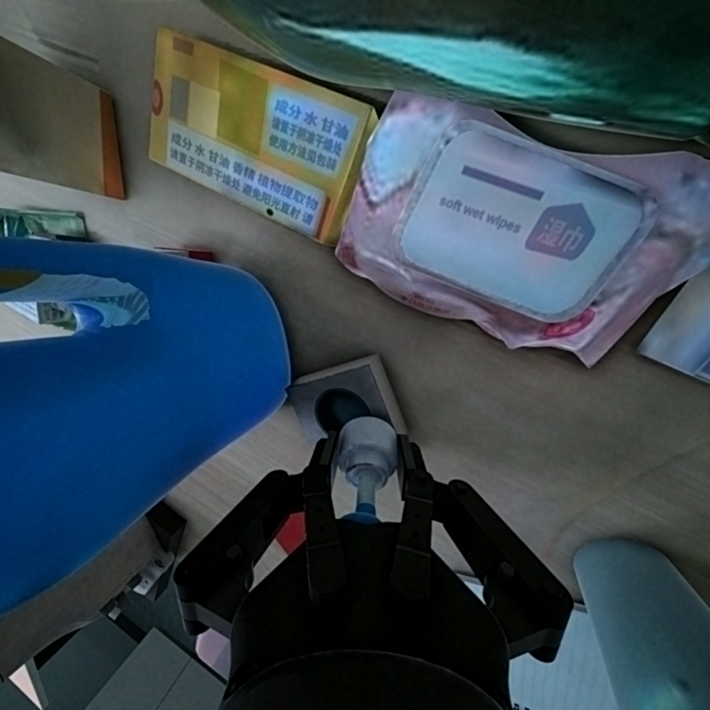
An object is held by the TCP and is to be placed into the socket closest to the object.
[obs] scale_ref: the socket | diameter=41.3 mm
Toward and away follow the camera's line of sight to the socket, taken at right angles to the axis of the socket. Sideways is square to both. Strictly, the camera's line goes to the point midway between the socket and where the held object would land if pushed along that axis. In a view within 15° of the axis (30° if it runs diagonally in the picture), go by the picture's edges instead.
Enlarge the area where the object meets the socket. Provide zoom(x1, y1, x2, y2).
zoom(260, 340, 490, 570)
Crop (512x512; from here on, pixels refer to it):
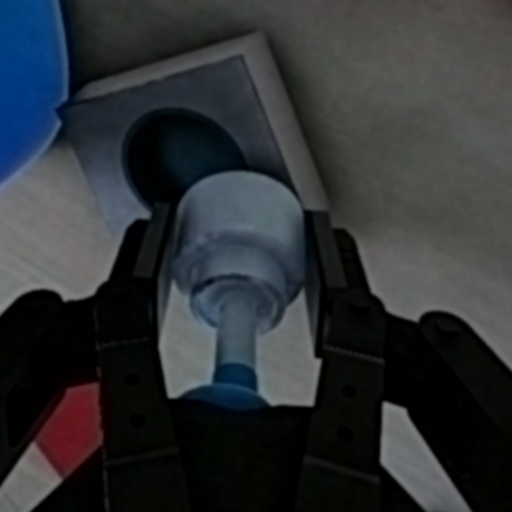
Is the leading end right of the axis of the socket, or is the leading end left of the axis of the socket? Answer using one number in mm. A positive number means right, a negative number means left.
24.0
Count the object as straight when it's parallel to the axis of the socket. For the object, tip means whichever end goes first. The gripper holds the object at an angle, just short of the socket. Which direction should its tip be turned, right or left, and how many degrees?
Right, 18 degrees
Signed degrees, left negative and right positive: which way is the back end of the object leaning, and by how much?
+18°
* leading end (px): [240, 220]
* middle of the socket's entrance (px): [183, 170]
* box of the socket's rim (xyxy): [127, 113, 242, 225]
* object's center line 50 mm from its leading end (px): [236, 370]
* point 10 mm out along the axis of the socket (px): [171, 186]
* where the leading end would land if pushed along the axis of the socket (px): [245, 208]
